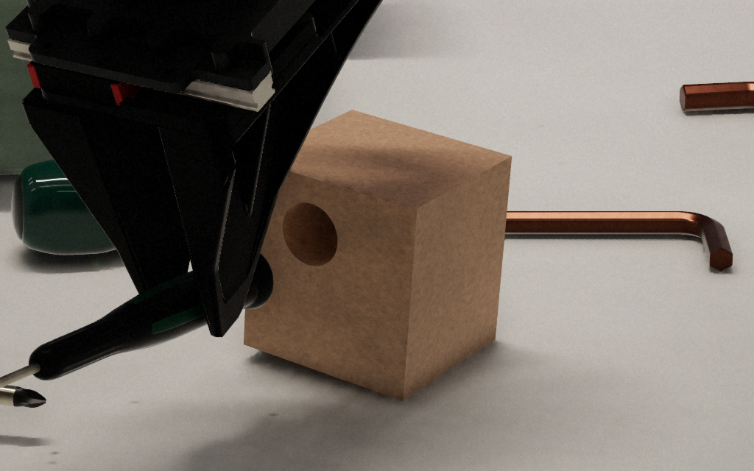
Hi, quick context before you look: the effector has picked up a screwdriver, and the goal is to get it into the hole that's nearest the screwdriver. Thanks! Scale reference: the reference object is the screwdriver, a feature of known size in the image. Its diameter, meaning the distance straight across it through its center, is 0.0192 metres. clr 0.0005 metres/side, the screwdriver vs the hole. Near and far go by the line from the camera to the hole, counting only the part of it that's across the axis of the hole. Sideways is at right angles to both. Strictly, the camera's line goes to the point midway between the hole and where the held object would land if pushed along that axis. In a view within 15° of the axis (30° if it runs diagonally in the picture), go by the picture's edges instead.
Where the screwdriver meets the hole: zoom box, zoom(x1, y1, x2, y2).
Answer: zoom(100, 130, 390, 420)
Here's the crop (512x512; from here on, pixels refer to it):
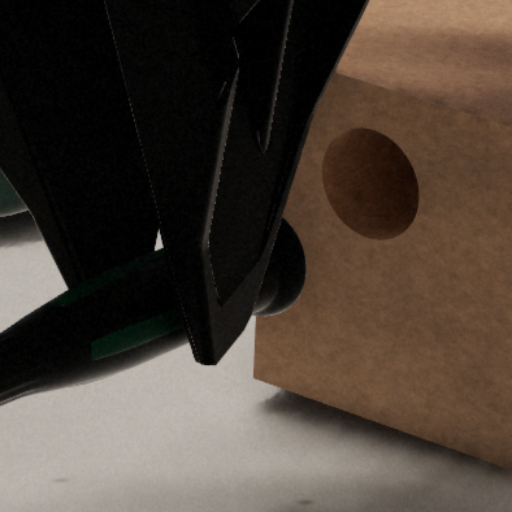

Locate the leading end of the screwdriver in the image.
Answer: (265, 257)

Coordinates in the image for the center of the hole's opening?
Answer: (370, 184)

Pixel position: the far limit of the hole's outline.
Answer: (330, 205)

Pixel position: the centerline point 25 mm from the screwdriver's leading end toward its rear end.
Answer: (176, 294)

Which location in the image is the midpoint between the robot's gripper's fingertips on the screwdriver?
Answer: (194, 298)

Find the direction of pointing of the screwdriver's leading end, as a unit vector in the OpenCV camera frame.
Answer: [0.53, -0.23, 0.81]

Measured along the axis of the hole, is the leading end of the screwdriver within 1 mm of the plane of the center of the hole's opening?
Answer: no

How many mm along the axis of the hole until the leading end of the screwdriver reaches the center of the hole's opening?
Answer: 27.3 mm

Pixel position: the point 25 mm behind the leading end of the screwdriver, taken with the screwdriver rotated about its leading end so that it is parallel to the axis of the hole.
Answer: (175, 305)

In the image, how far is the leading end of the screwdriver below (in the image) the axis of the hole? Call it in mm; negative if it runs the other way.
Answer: 2.5

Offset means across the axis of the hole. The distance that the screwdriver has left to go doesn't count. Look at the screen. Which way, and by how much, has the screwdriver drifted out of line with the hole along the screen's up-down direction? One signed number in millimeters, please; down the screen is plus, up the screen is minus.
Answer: +2.5 mm

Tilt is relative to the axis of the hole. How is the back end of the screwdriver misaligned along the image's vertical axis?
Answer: Tilted up

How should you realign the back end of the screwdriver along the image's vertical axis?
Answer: Tilt it down

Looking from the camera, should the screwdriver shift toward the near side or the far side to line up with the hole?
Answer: Near side

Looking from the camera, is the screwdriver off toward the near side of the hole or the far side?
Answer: Far side

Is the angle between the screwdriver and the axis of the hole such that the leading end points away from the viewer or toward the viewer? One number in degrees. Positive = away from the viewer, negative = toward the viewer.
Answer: 3

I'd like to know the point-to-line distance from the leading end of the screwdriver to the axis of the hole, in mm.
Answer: 5.6

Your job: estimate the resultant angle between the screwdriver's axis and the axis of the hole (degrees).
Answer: 5
